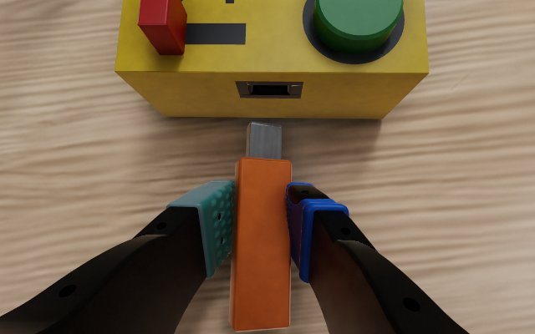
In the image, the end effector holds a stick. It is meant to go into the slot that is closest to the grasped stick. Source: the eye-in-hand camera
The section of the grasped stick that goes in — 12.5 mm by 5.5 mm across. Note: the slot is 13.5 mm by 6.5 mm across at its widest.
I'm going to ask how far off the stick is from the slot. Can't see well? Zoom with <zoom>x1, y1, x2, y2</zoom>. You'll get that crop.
<zoom>130, 50, 340, 260</zoom>
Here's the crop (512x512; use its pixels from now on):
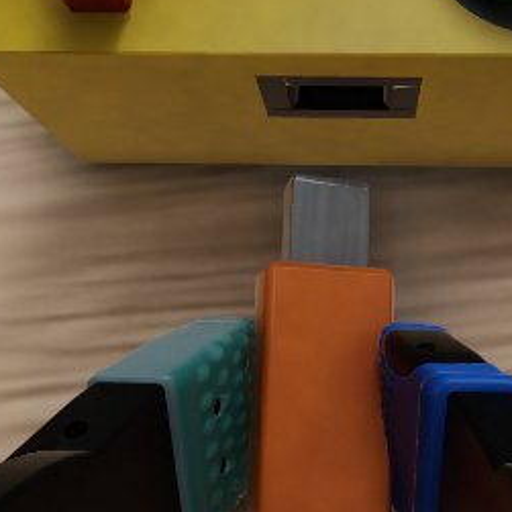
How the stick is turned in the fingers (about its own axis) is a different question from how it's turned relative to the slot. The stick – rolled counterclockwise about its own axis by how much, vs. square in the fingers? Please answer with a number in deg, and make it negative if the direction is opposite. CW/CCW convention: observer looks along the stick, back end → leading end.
-18.4
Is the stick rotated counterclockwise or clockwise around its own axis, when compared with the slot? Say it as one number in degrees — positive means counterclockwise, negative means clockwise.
-18.1
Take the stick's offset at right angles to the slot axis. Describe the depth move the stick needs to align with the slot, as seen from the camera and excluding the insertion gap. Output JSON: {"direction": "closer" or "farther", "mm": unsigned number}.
{"direction": "closer", "mm": 4.0}
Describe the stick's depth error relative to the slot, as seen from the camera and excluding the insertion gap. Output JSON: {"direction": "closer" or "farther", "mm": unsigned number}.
{"direction": "farther", "mm": 4.0}
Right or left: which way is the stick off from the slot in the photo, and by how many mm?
Left, 1.6 mm
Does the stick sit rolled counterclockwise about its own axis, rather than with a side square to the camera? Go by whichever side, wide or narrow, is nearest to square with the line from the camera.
No
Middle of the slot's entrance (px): [339, 98]
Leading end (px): [327, 180]
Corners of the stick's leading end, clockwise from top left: [292, 170], [371, 179], [360, 189], [284, 181]
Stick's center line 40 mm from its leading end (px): [320, 442]
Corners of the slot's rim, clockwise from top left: [289, 87], [388, 87], [386, 108], [294, 108]
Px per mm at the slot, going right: 6.5
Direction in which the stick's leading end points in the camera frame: [0.02, -0.99, 0.16]
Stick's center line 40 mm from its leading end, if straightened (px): [320, 442]
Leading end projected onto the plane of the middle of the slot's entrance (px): [329, 108]
